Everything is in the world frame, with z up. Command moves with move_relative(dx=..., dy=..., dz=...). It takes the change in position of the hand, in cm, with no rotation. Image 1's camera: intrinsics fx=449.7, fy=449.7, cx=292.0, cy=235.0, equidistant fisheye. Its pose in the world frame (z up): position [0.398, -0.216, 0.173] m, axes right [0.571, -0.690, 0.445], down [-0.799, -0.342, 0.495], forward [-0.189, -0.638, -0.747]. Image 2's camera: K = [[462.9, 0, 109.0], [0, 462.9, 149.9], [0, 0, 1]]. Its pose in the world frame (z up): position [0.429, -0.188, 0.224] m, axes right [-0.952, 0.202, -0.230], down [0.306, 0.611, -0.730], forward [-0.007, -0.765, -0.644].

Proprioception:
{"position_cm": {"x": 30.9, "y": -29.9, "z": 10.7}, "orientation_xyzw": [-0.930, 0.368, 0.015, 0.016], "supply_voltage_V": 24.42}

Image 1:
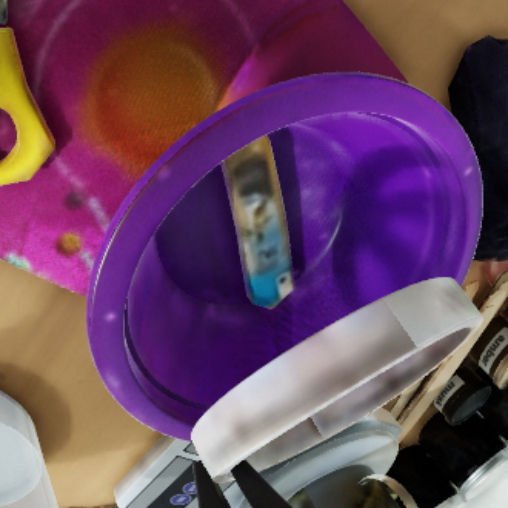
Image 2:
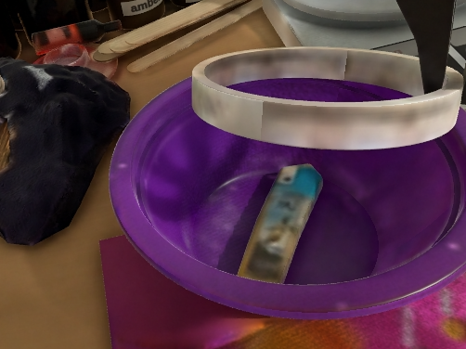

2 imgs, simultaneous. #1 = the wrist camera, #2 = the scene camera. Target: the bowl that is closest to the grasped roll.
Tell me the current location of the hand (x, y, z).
{"x": 30.9, "y": -29.9, "z": 10.7}

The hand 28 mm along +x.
move_relative(dx=2.8, dy=0.0, dz=0.0)

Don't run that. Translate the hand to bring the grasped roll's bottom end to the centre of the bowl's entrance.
move_relative(dx=1.0, dy=-0.6, dz=-2.5)
